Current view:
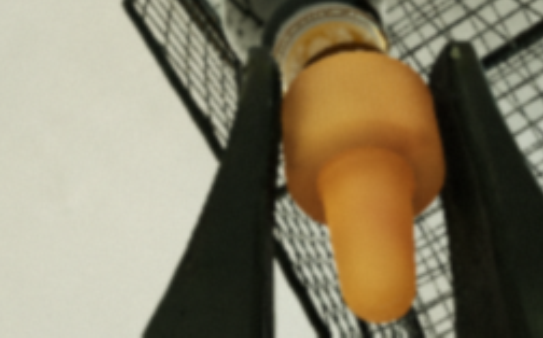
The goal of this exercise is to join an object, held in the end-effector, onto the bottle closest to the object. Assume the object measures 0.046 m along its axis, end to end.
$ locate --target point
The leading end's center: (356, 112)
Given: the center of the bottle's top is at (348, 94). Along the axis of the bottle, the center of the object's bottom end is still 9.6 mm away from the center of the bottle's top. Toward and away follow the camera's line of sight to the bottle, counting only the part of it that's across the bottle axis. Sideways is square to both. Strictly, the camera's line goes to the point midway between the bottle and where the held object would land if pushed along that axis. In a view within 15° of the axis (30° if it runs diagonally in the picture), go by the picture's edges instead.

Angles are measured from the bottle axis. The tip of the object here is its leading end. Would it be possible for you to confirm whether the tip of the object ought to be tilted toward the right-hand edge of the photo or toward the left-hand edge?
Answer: It ought to be tilted toward the left-hand edge.
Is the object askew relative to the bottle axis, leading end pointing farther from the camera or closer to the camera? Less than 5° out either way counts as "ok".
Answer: closer
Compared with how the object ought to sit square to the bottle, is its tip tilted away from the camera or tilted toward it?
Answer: Toward it
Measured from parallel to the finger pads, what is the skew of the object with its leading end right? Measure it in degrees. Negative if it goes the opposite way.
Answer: +1
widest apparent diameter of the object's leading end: 152 px
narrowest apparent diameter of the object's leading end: 117 px
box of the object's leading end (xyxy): [280, 49, 432, 167]
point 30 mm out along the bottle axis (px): (384, 164)
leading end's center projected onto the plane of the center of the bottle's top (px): (346, 92)
